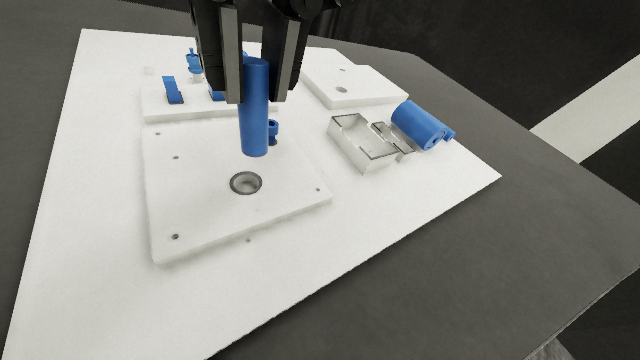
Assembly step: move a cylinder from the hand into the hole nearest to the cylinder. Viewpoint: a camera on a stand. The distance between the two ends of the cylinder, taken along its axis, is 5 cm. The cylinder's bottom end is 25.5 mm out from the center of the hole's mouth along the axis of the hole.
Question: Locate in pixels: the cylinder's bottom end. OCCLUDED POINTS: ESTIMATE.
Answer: (254, 150)
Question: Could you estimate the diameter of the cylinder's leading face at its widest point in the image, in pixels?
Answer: 27
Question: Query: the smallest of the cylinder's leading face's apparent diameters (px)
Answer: 14
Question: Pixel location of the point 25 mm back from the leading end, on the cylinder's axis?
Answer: (253, 112)
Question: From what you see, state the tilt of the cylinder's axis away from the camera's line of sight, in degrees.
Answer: 56
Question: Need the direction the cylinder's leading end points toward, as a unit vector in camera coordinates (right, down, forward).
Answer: [-0.19, 0.74, 0.64]
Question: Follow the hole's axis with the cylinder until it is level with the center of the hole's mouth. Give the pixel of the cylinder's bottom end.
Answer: (255, 177)
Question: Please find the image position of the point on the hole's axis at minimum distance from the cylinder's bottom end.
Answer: (244, 155)
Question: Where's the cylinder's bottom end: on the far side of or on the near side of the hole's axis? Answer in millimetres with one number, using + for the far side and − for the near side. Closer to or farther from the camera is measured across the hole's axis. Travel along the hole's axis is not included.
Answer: 5
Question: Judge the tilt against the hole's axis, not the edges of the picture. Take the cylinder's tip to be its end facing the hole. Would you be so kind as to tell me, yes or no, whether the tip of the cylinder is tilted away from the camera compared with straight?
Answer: No
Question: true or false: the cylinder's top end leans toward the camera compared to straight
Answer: false
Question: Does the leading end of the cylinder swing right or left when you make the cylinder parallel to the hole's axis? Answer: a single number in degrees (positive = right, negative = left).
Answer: 0
